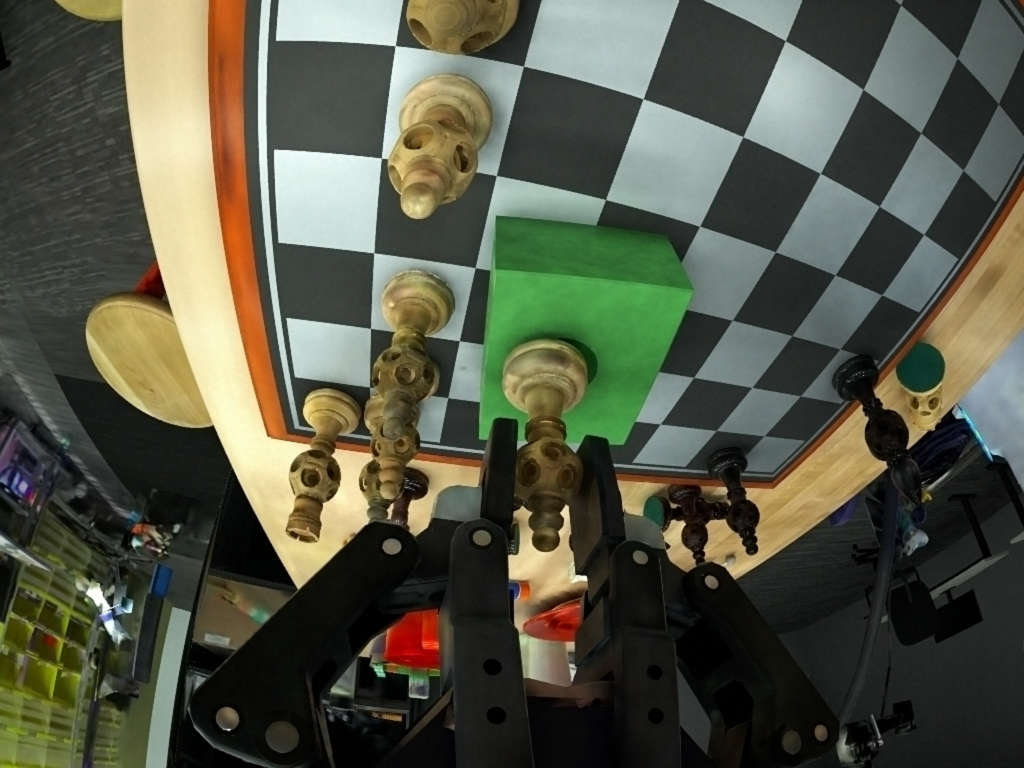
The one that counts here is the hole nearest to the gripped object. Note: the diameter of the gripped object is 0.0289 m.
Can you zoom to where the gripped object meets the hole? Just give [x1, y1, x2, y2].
[350, 280, 720, 650]
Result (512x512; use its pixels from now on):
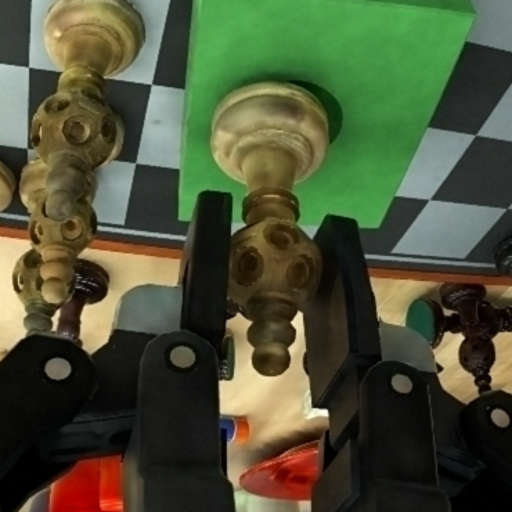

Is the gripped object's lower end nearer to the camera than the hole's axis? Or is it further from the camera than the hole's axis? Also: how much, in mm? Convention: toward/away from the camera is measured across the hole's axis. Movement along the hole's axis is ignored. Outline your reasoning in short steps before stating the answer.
Leading end at [270, 122], hole at [282, 124]
Gap along the axis ≈ 4.6 mm
Pushed straight in, it lands at [268, 109]
Its miss has a component of 17.0 px nearer to the camera
Scale that way ≈ 2.71 px/mm
Offset = 17.0 / 2.71 = 6.3 mm
=> 6.3 mm nearer

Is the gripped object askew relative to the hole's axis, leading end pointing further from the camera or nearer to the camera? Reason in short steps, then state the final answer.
Leading end at [270, 122]
50 mm back along its center line: [273, 295]
If it were straight, that would be at [286, 300]
The difference has a component of 5.5 px nearer to the camera
At about 2.35 px/mm, that's 5.5 / 2.35 = 2.3 mm
Its rear end leans asin(2.3 / 50) = 3° that way, so its leading end points further from the camera
=> further

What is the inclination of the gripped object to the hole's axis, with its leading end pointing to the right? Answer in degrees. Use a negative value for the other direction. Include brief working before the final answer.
Leading end at [270, 122]
50 mm back along its center line: [273, 295]
If it were straight, that would be at [286, 300]
The difference has a component of 11.4 px to the left
At about 4.98 px/mm, that's 11.4 / 4.98 = 2.3 mm
Its rear end leans asin(2.3 / 50) = 3° that way, so its leading end points to the right
=> 3

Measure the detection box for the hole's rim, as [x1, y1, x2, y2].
[222, 79, 342, 163]
